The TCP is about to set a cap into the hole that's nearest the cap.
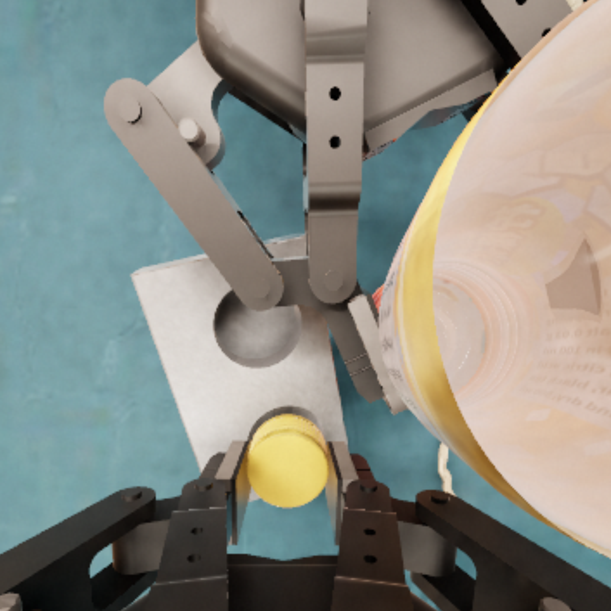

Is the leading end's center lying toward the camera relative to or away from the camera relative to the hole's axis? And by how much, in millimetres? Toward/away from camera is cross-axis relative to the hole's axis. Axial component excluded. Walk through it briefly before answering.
Leading end at (288, 450), hole at (286, 441)
Gap along the axis ≈ 7.7 mm
Pushed straight in, it lands at (285, 441)
Its miss has a component of 0.6 px toward the camera
Scale that way ≈ 2.04 px/mm
Offset = 0.6 / 2.04 = 0.3 mm
Answer: toward, 0.3 mm

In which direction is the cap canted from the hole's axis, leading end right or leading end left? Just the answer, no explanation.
right

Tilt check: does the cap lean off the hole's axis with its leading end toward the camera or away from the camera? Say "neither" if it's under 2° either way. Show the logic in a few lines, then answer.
Leading end at (288, 450)
20 mm back along its center line: (288, 470)
If it were straight, that would be at (298, 479)
The difference has a component of 11.0 px toward the camera
At about 2.32 px/mm, that's 11.0 / 2.32 = 4.7 mm
Its rear end leans asin(4.7 / 20) = 14° that way, so its leading end points away from the camera
Answer: away

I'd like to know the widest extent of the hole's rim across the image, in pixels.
79 px

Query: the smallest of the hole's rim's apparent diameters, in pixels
67 px

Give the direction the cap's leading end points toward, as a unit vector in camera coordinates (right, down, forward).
[-0.01, -0.17, 0.99]

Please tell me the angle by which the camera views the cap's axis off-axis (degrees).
20°

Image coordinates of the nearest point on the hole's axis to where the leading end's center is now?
(290, 450)

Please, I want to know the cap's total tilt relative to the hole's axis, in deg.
16°
